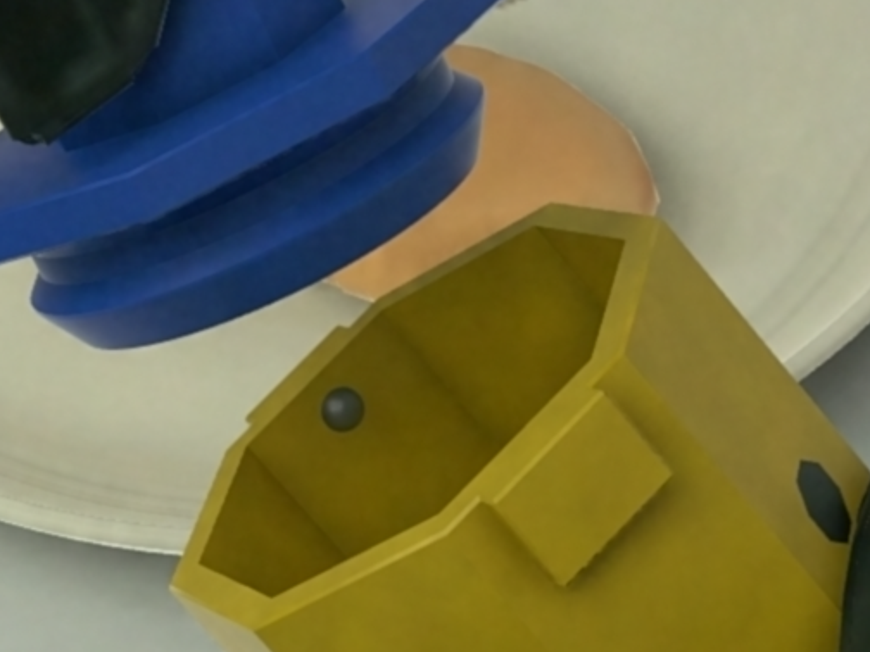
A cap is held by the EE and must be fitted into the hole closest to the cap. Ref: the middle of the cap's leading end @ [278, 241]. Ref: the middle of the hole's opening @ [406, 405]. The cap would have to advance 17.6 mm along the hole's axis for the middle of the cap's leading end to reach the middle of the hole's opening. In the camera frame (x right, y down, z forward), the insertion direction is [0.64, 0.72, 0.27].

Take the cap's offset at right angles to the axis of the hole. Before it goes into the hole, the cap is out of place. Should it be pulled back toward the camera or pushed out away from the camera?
Pushed out

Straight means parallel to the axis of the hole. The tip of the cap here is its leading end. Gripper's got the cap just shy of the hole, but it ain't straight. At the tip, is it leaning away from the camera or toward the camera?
Toward

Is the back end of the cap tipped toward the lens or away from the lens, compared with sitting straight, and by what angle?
Away from the lens, 3°
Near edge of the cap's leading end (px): [320, 284]
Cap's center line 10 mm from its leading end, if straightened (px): [197, 148]

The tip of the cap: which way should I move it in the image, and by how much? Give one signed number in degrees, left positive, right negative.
-14°

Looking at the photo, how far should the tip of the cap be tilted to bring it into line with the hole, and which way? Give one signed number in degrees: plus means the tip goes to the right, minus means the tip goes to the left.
14°
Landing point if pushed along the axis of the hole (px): [416, 401]
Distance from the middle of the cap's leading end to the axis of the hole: 1.1 mm
